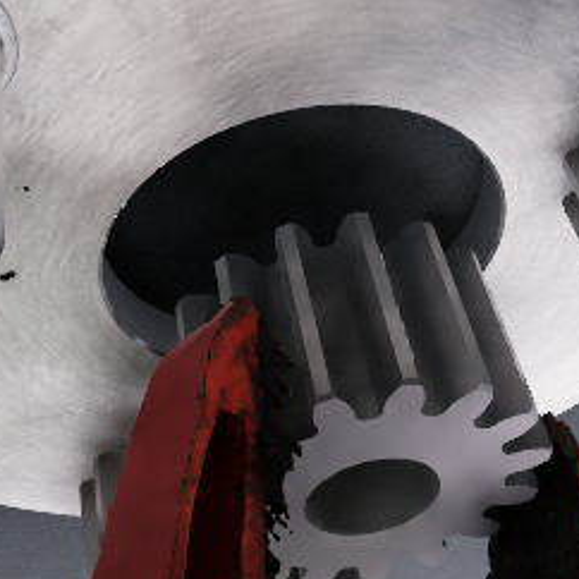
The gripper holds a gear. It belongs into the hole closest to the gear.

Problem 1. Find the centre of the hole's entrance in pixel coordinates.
[308, 259]
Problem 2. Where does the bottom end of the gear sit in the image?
[331, 329]
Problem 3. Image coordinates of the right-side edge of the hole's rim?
[503, 207]
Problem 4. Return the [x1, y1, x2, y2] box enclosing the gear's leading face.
[167, 209, 489, 426]
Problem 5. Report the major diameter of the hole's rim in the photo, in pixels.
407
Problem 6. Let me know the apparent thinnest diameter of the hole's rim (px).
252
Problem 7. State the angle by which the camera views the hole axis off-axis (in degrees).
52
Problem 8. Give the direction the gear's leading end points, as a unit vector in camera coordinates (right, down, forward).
[-0.19, -0.70, 0.69]
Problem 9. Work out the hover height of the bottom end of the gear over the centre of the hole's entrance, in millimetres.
4
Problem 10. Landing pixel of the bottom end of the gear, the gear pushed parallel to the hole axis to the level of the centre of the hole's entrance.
[324, 303]
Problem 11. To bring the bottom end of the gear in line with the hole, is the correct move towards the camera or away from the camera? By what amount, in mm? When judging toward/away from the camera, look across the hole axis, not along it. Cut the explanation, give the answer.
10 mm towards
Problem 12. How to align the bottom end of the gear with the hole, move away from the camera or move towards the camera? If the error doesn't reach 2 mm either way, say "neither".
towards
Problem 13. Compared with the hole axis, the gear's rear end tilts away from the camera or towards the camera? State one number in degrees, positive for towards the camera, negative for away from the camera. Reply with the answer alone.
+5
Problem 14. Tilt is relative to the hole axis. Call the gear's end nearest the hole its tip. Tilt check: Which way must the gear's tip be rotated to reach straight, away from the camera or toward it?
The tip must be rotated 5° toward the camera.
